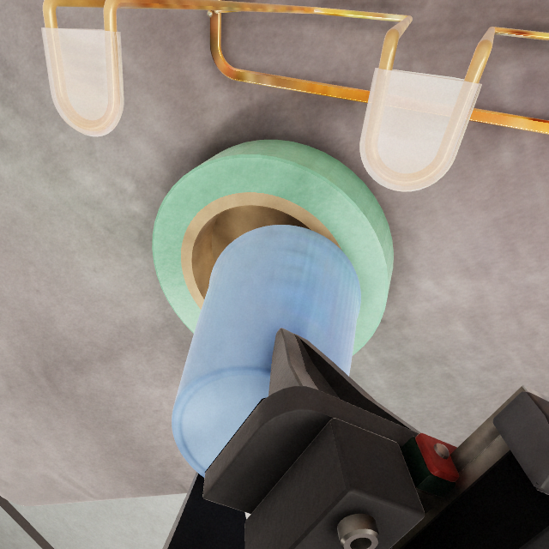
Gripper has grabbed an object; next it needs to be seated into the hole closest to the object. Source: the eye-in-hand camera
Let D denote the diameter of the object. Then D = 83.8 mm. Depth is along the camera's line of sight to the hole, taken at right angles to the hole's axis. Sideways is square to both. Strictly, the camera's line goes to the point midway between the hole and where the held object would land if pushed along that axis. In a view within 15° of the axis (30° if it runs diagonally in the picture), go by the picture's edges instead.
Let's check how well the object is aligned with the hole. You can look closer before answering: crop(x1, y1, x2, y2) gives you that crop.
crop(150, 150, 470, 470)
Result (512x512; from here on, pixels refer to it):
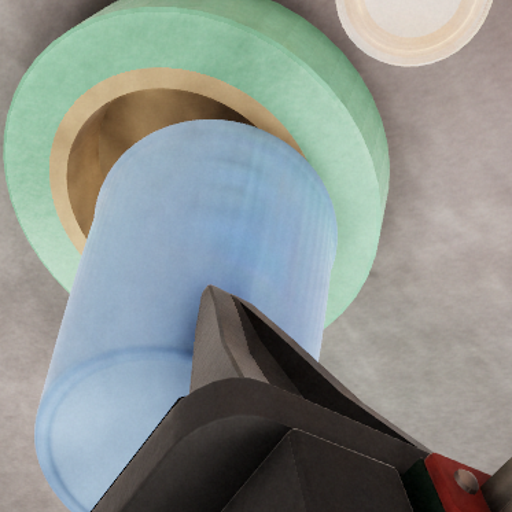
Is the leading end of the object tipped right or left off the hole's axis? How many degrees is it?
left, 7°
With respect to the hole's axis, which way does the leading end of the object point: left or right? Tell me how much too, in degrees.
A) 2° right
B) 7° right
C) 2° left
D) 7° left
D
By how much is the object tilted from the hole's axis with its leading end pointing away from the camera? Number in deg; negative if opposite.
11
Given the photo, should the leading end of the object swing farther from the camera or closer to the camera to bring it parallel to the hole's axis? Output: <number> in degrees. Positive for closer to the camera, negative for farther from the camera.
11
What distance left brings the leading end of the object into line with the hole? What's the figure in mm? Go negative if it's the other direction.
16.4
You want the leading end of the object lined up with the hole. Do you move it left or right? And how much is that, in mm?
left, 16.4 mm
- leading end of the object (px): (213, 235)
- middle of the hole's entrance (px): (178, 205)
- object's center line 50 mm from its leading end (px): (196, 313)
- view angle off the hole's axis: 36°
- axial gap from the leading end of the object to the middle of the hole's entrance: 10.0 mm
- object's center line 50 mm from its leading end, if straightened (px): (163, 326)
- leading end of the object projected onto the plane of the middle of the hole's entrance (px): (221, 221)
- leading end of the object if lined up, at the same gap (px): (168, 218)
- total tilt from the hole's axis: 13°
